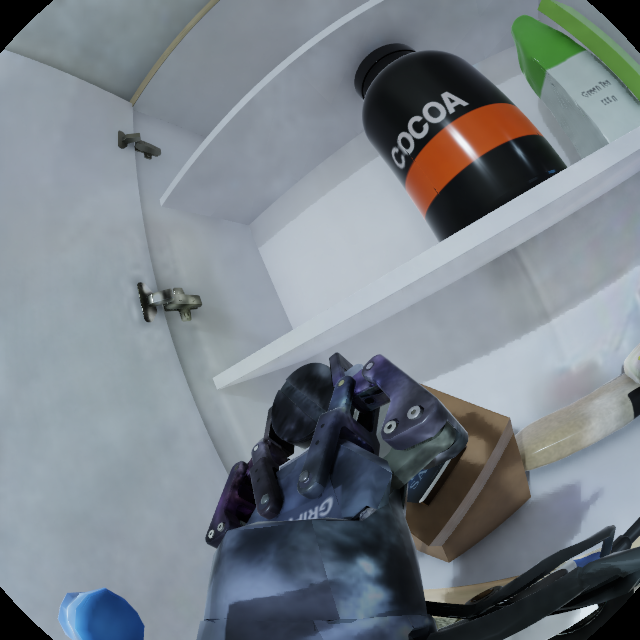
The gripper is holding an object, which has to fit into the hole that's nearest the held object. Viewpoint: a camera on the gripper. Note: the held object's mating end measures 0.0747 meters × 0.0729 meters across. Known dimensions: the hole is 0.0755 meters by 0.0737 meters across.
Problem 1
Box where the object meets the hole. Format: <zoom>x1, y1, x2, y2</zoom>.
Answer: <zoom>240, 310, 520, 590</zoom>
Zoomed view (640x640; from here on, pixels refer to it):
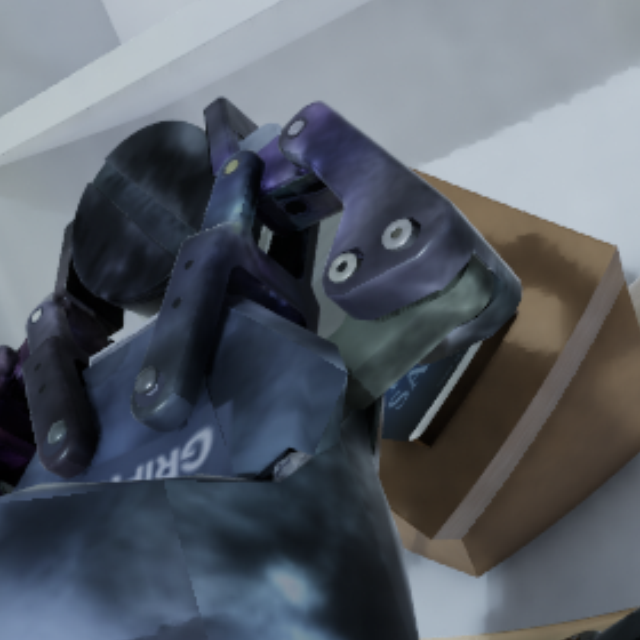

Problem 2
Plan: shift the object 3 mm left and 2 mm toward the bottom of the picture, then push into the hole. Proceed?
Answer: Not yet. That move goes the wrong way. Swing the object's back end 3 degrees right and 3 degrees toward the top of the picture, pivoting on its leading end. Shift the object 3 mm right and 2 mm toward the bottom of the picture. Then guide it straight in.

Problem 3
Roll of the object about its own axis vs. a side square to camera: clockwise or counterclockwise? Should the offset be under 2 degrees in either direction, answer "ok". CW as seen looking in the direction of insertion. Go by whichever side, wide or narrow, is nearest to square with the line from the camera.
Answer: Clockwise

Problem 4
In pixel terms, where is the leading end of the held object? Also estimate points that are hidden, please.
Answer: (400, 337)

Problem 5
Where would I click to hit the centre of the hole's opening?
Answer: (412, 343)

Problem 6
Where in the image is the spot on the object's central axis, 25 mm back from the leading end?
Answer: (377, 326)

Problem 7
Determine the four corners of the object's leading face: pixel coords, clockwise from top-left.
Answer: (384, 240), (506, 303), (415, 444), (304, 363)

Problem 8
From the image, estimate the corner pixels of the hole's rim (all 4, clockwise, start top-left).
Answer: (396, 246), (522, 307), (427, 451), (311, 369)

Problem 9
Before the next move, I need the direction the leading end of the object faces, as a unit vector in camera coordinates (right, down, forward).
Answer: [0.65, 0.56, 0.52]

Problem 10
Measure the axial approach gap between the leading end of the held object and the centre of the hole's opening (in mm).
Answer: 6 mm
